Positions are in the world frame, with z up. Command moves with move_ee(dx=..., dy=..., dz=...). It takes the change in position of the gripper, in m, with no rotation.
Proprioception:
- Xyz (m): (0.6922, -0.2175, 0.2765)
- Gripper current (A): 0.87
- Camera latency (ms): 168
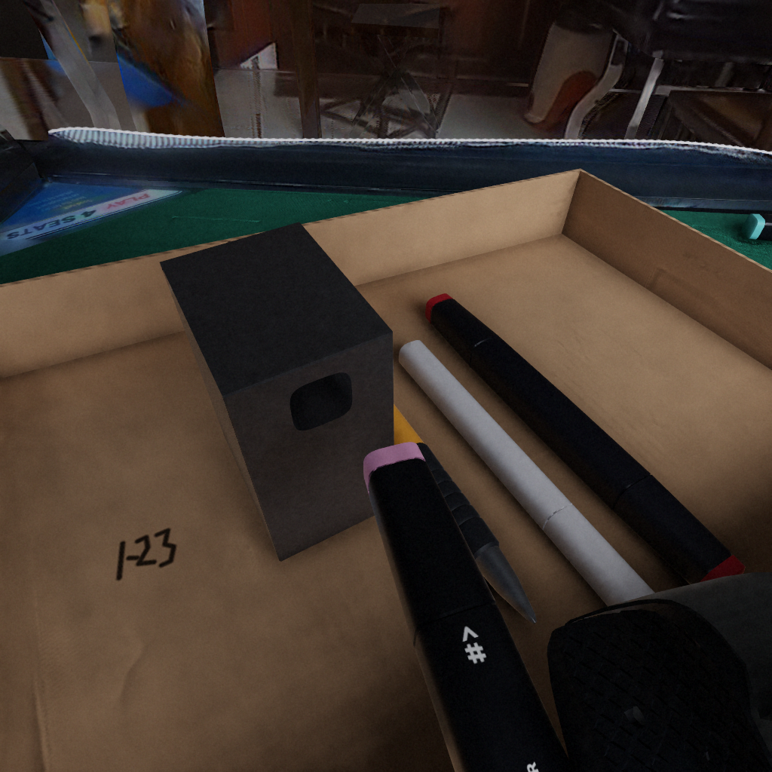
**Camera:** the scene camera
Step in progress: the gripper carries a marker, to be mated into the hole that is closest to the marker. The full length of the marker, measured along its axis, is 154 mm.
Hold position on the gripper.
move_ee(dx=0.0000, dy=0.0000, dz=0.0000)
